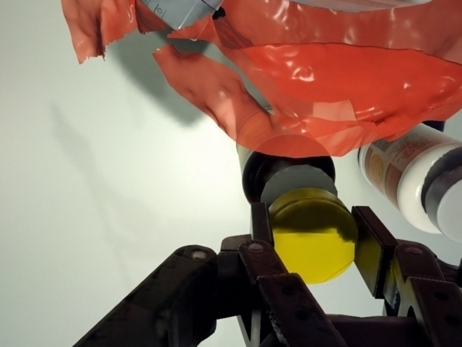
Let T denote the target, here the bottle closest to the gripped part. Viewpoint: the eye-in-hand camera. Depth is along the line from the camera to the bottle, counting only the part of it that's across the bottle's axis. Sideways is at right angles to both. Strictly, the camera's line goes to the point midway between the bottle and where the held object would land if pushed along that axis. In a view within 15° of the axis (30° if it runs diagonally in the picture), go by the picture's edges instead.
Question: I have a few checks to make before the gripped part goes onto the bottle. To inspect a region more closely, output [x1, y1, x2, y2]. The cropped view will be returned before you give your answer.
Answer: [230, 130, 390, 290]
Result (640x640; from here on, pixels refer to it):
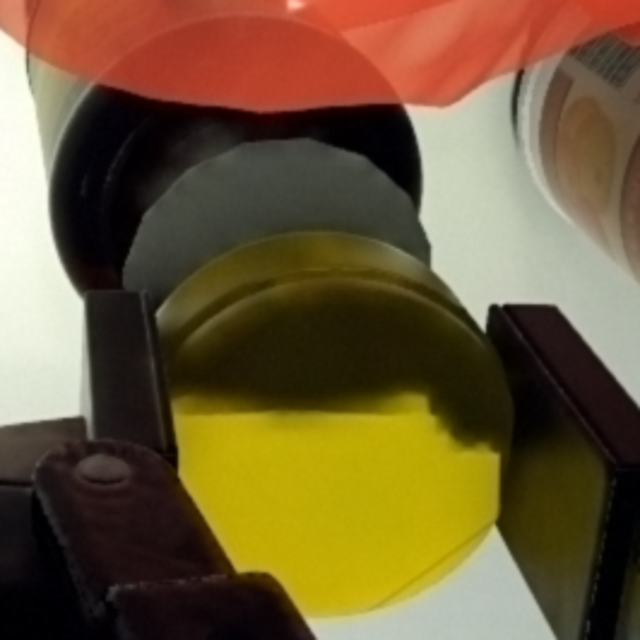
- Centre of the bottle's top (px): (277, 287)
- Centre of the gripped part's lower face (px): (305, 393)
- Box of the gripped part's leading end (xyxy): [130, 230, 482, 543]
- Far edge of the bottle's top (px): (334, 411)
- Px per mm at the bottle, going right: 8.7
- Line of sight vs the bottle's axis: 27°
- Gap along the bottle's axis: 8 mm
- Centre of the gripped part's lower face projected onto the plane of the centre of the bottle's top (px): (291, 360)

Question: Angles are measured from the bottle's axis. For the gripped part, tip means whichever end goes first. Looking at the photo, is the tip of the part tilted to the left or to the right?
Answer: To the right.

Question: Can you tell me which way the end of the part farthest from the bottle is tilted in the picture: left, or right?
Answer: Left

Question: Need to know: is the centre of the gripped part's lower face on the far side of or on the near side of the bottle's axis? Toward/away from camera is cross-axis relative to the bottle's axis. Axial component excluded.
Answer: Far side

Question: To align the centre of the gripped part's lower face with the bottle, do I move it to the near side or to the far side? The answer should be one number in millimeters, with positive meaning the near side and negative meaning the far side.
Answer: 9
